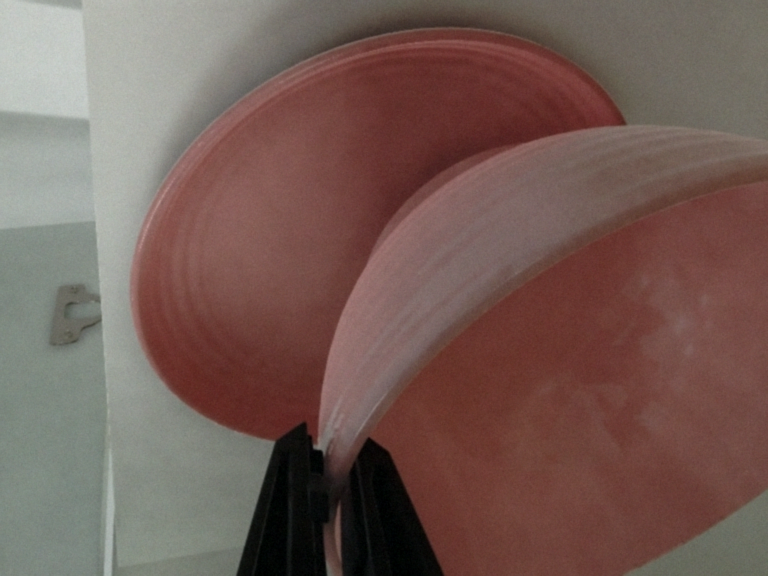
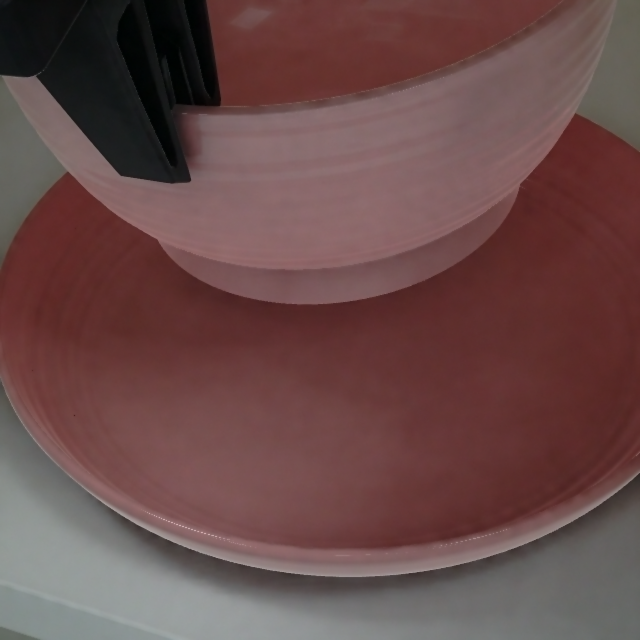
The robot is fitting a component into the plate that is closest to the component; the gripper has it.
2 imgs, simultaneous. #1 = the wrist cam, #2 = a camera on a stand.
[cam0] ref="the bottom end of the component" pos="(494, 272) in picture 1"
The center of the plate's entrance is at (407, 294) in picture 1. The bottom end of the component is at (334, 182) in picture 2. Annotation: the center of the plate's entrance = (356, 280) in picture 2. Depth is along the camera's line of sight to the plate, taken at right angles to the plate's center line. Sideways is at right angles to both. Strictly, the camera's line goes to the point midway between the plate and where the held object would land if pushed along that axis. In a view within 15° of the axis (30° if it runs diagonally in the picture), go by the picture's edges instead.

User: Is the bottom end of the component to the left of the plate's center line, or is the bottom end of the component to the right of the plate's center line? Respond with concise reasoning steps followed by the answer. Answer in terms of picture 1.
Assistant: Leading end at (494, 272), plate at (407, 294)
Gap along the axis ≈ 6.8 mm
Pushed straight in, it lands at (486, 260)
Its miss has a component of 85.6 px right
Scale that way ≈ 2.97 px/mm
Offset = 85.6 / 2.97 = 28.8 mm
Answer: Right

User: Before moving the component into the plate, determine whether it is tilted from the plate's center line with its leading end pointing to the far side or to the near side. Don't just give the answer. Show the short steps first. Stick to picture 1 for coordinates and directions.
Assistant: Leading end at (494, 272)
50 mm back along its center line: (576, 381)
If it were straight, that would be at (573, 392)
The difference has a component of 7.1 px to the near side
At about 1.79 px/mm, that's 7.1 / 1.79 = 4.0 mm
Its back end leans asin(4.0 / 50) = 5° that way, so its leading end points to the far side
Answer: Far side

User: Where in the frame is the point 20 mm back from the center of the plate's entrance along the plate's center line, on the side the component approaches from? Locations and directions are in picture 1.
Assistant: (427, 337)

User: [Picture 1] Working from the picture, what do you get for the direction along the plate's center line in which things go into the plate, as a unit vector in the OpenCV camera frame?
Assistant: [-0.29, -0.66, 0.69]

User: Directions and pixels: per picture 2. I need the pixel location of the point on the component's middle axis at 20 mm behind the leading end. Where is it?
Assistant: (323, 116)

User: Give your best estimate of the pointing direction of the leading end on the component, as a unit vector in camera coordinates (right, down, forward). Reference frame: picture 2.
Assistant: [0.12, 0.74, 0.66]

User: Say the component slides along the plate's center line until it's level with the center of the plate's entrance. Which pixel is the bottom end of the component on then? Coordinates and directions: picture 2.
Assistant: (334, 204)

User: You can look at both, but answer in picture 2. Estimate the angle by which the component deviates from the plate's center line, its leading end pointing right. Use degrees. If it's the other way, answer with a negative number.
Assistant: 5
